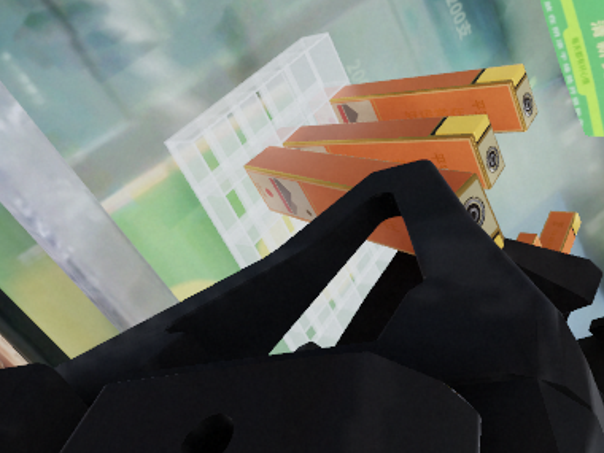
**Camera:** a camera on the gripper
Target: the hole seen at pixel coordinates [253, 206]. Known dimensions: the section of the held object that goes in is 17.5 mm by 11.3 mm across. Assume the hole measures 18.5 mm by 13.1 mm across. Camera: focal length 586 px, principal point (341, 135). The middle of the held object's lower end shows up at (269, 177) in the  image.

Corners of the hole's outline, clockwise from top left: (225, 195), (253, 170), (279, 216), (253, 243)
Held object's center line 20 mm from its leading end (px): (305, 186)
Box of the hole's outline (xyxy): [225, 170, 279, 243]
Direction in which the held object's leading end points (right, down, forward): [-0.60, -0.05, 0.80]
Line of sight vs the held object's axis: 30.7 degrees
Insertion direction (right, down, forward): [-0.75, 0.03, 0.66]
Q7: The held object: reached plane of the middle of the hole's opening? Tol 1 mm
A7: No
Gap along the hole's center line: 5.9 mm
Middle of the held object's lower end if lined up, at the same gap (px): (266, 207)
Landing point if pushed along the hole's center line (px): (256, 177)
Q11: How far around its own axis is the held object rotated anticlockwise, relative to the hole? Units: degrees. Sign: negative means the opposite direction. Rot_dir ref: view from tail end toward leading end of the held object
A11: 1.2
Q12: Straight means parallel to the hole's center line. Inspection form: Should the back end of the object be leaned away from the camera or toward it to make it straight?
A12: The back end should be leaned 11.1° away from the camera.
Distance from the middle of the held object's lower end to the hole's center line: 9.0 mm
